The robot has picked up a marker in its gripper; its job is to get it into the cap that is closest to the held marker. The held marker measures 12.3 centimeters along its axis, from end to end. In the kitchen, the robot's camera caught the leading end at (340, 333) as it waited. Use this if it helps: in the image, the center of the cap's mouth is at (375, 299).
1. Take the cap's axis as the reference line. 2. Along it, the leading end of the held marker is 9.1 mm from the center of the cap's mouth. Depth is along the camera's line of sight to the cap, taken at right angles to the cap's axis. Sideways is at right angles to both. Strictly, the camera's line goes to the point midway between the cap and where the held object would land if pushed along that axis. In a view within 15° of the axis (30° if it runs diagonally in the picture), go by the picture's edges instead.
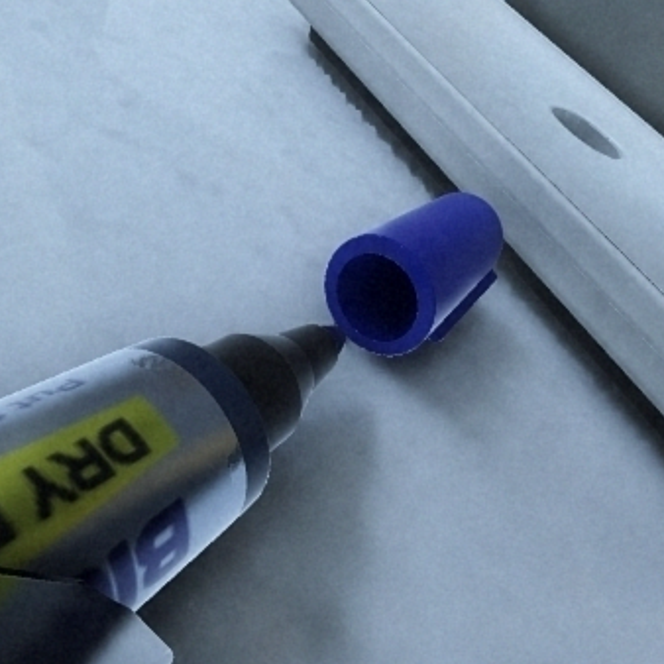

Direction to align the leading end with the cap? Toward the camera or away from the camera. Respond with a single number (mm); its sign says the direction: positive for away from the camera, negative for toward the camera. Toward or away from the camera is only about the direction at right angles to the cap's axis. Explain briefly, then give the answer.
Leading end at (340, 333), cap at (375, 299)
Gap along the axis ≈ 9.1 mm
Pushed straight in, it lands at (372, 309)
Its miss has a component of 8.2 px away from the camera
Scale that way ≈ 5.51 px/mm
Offset = 8.2 / 5.51 = 1.5 mm
So: -1.5
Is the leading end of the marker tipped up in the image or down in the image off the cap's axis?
Down
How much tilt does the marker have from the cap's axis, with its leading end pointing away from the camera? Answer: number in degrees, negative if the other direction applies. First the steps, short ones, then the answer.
If it were straight, the marker would be seen about 41° from end-on
It's seen about 34° from end-on
Its tail end leans 41 - 34 = 7° toward the camera, so its leading end points away from the camera
So: 7
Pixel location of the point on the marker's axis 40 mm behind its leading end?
(112, 478)
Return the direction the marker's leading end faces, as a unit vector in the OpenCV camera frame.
[0.47, -0.40, 0.78]
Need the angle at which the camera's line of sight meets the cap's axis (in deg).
36°
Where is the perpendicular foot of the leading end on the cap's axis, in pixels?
(343, 322)
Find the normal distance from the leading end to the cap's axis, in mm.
1.8 mm
